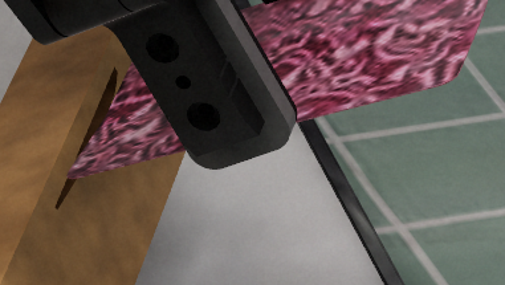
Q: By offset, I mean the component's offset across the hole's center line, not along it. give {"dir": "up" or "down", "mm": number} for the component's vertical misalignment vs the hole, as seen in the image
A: {"dir": "up", "mm": 4.7}
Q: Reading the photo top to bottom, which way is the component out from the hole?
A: Toward the top
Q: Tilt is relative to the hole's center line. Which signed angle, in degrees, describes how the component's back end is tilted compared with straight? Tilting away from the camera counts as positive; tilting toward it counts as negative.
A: -4°
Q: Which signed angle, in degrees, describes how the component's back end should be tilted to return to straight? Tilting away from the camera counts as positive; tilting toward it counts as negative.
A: +4°
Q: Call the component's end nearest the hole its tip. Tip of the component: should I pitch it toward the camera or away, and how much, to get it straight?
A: Toward, 4°
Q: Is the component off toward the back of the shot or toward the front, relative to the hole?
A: Toward the front
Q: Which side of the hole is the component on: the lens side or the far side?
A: the lens side
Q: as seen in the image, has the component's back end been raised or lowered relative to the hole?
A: it's been lowered.
